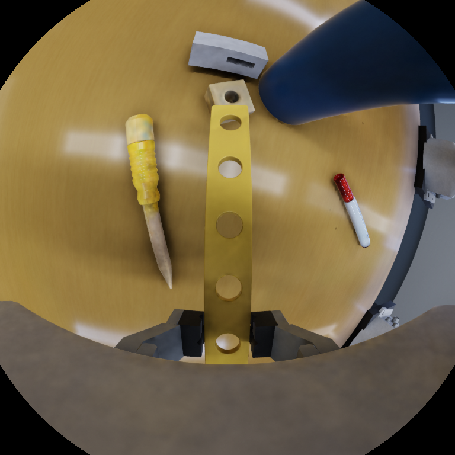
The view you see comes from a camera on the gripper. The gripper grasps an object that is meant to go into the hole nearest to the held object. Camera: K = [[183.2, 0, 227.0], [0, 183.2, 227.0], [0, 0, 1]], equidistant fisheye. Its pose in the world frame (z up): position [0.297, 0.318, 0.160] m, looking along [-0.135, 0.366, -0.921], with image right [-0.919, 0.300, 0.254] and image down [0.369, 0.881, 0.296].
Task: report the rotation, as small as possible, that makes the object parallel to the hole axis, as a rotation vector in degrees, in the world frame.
[-1, 0, 1]
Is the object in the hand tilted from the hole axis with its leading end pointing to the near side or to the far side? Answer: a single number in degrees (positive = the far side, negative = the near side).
1
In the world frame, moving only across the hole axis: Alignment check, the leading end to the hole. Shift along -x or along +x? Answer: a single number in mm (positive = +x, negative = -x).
-9
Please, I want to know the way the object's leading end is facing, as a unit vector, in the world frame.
[-0.40, -0.82, -0.40]
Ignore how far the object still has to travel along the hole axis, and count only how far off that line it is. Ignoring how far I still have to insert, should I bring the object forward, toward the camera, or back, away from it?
I should bring it back.
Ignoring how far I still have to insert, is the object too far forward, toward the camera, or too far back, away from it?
It's too far forward.
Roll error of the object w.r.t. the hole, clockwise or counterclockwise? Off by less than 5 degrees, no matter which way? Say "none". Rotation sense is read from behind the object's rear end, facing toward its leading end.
counterclockwise
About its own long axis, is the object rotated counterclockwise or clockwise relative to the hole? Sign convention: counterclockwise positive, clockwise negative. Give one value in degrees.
16
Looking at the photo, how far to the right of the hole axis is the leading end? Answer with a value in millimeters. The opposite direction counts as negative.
-9
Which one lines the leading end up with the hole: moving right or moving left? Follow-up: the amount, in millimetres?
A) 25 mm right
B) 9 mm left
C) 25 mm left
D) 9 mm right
D
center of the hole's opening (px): (240, 62)
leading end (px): (230, 106)
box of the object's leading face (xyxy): [212, 103, 247, 109]
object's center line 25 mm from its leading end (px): (229, 136)
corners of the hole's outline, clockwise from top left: (228, 56), (255, 63), (252, 68), (226, 61)
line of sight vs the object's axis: 45 degrees
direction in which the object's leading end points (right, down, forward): [0.02, -0.99, 0.12]
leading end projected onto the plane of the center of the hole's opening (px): (229, 59)
